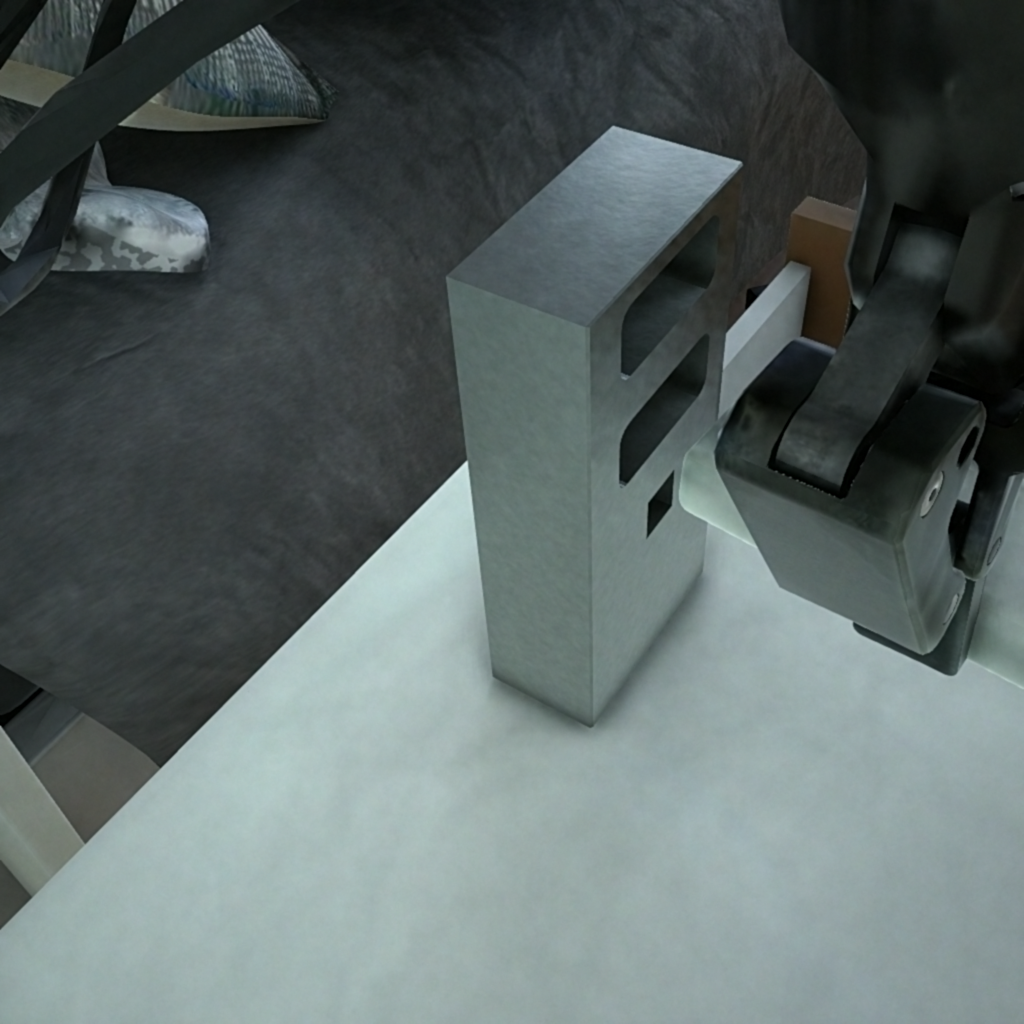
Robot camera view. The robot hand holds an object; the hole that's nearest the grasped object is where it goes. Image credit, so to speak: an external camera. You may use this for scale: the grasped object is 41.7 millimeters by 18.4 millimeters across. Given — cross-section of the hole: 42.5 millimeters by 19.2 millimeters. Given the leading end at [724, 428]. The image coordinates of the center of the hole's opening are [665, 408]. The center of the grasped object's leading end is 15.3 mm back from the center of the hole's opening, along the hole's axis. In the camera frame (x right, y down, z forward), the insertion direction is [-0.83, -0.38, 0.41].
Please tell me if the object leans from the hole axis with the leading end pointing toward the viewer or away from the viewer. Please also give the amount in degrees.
1° away
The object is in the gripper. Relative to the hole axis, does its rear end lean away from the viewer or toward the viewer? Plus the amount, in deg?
1° toward
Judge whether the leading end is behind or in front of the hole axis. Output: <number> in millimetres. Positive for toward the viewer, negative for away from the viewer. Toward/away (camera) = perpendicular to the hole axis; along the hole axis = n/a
1.8
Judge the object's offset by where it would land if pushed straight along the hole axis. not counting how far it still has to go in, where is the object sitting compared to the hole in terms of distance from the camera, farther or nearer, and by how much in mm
nearer, 1.8 mm
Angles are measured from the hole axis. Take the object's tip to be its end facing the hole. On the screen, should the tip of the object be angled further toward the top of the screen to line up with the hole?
No
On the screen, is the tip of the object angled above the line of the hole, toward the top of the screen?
Yes
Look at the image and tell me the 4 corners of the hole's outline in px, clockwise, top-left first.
[710, 325], [705, 387], [618, 494], [619, 433]
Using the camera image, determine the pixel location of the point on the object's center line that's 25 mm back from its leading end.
[824, 477]
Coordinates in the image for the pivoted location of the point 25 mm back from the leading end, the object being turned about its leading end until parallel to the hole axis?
[828, 469]
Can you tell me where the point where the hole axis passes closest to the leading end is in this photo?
[725, 432]
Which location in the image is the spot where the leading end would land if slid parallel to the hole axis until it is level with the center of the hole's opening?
[664, 405]
